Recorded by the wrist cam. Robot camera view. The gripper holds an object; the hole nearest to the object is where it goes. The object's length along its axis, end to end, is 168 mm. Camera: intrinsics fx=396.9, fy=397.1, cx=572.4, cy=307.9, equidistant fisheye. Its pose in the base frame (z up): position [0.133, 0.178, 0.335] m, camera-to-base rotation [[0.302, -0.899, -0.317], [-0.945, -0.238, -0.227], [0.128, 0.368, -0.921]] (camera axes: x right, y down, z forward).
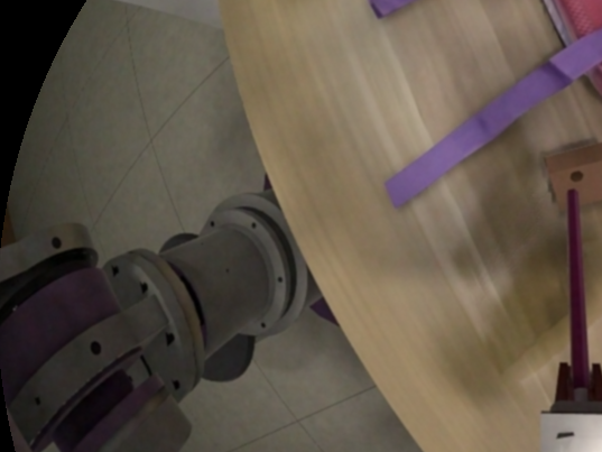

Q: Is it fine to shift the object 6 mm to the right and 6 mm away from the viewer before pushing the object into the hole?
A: Not yet. Tilt the object's tail end 6.7° to the right and 6.1° away from the viewer, pivoting on its leading end. Then make that move, and slide it straight in.
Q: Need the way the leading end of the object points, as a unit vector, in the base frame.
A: [0.49, 0.07, -0.87]
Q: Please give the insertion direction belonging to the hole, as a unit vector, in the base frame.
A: [0.50, 0.22, -0.84]
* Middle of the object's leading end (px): [572, 193]
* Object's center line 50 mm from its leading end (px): [574, 241]
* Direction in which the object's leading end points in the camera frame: [-0.03, -0.77, 0.63]
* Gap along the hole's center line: 25 mm
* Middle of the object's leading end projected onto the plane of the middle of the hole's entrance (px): [566, 172]
